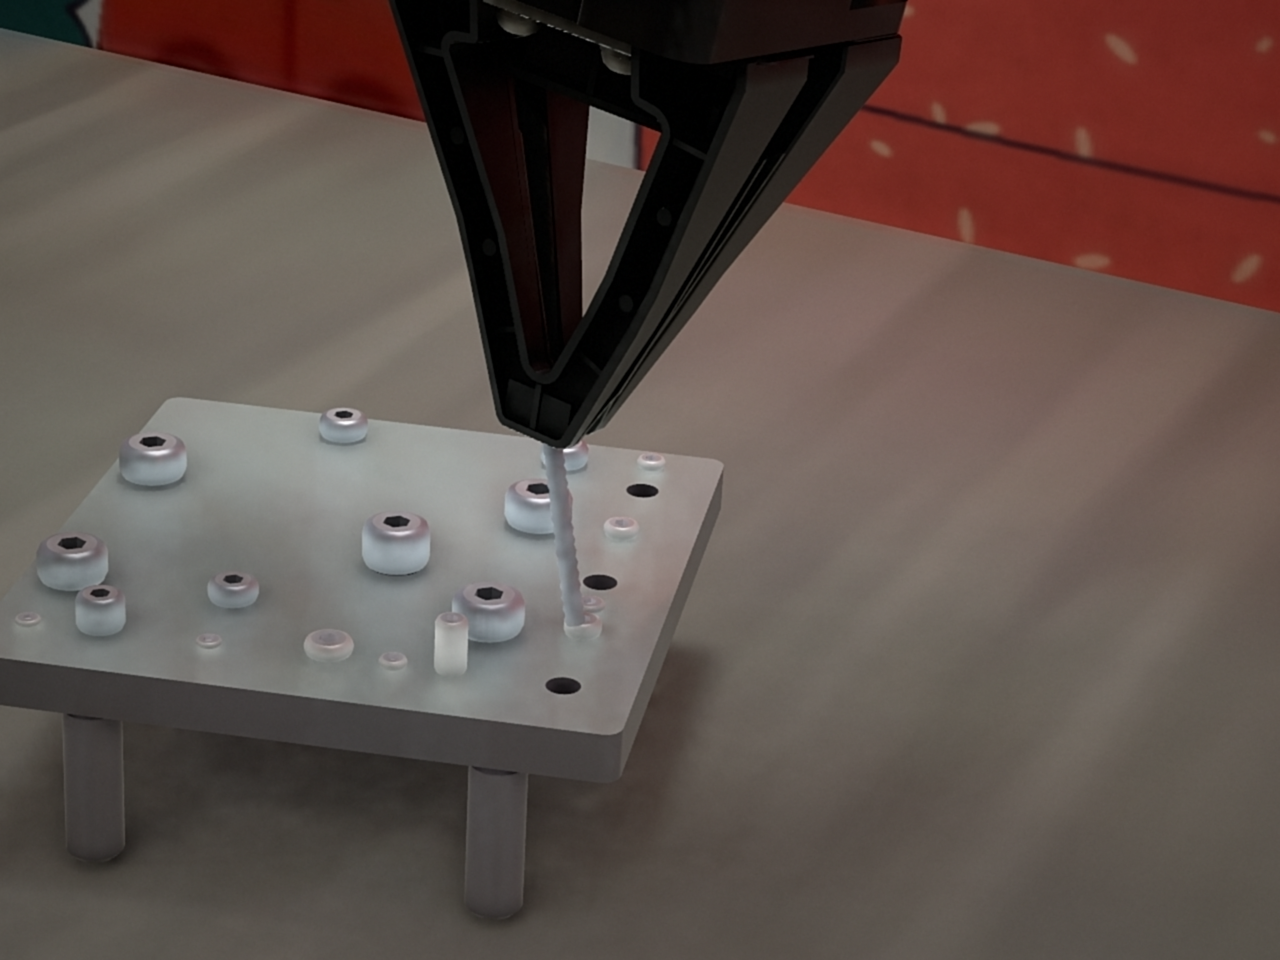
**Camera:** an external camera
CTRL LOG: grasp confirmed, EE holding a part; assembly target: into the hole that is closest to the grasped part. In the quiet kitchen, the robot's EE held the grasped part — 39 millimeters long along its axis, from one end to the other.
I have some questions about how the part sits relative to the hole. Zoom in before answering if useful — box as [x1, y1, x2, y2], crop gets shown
[460, 440, 810, 790]
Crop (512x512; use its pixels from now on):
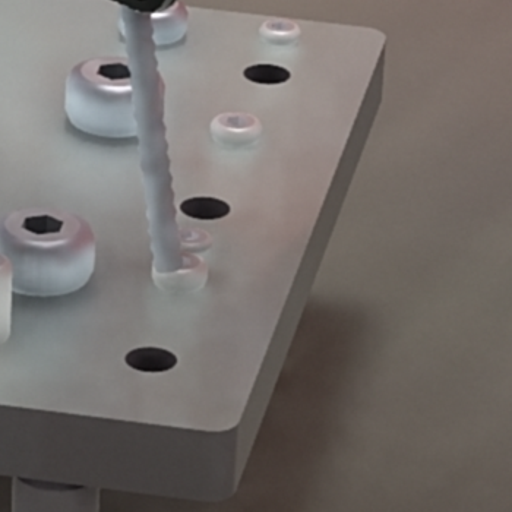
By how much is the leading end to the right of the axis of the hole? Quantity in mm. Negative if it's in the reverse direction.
1.5
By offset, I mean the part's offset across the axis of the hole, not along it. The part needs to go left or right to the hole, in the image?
Left
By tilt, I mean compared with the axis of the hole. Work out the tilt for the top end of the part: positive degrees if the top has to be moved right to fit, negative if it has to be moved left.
+9.8°
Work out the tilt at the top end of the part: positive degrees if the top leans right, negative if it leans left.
-9.8°
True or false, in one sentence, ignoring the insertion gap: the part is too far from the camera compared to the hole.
False, it is not too far from the camera.
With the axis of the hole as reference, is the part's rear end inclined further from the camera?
yes
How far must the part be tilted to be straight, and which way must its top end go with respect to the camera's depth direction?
16.4 degrees, top end toward the camera
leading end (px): (168,270)
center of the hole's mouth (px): (151,359)
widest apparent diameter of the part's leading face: 31 px
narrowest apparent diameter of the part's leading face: 6 px
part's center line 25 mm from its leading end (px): (141,52)
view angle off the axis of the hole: 61.5 deg
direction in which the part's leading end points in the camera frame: [0.12, 0.98, 0.14]
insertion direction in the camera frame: [-0.05, 0.91, 0.42]
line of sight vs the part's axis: 79.2 deg
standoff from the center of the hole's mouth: 12.3 mm
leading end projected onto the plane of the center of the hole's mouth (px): (164,365)
